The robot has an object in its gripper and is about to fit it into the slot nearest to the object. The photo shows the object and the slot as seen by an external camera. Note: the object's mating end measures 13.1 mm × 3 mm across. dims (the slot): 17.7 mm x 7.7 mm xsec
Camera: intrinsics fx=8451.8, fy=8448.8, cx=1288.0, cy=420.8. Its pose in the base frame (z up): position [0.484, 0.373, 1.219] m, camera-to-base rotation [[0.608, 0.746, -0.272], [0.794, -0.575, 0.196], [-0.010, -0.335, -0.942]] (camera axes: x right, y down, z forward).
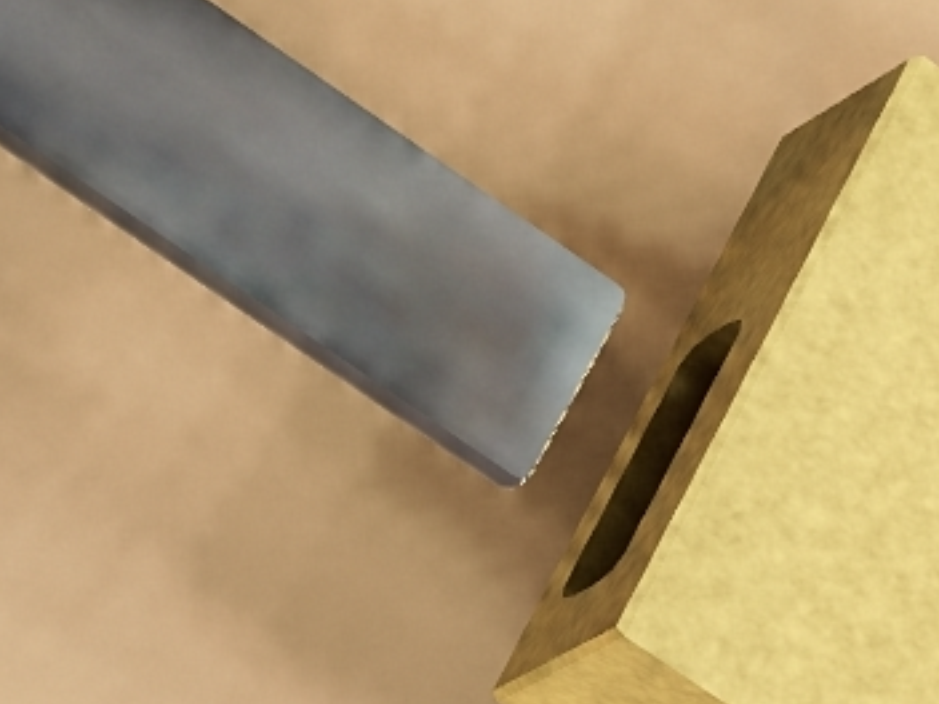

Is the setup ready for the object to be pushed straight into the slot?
Not yet. Twist the object 3 deg counterclockwise, as seen from its back end. Shift the object 10.0 mm farther from the camera. Then push it straight in.
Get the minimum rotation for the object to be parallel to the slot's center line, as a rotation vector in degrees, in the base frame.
[0, 0, 0]
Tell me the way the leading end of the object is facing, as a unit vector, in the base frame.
[0.80, 0.36, -0.48]
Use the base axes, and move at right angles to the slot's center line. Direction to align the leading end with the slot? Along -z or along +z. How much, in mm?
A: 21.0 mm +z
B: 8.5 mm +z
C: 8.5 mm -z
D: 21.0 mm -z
C
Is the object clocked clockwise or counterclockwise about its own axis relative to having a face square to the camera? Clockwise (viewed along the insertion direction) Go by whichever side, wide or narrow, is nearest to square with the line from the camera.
counterclockwise
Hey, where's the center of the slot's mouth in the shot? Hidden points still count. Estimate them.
[652, 458]
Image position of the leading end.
[572, 395]
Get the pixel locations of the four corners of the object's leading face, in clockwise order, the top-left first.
[615, 302], [638, 289], [529, 490], [506, 501]
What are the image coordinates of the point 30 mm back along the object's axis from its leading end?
[105, 75]
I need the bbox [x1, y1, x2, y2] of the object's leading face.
[506, 289, 638, 501]
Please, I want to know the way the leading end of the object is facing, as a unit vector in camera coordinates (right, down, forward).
[0.78, 0.55, 0.31]
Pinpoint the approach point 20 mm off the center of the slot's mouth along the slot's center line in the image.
[350, 253]
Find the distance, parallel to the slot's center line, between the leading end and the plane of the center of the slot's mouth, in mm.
8.0 mm
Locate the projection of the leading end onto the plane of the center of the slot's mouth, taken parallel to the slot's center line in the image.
[694, 477]
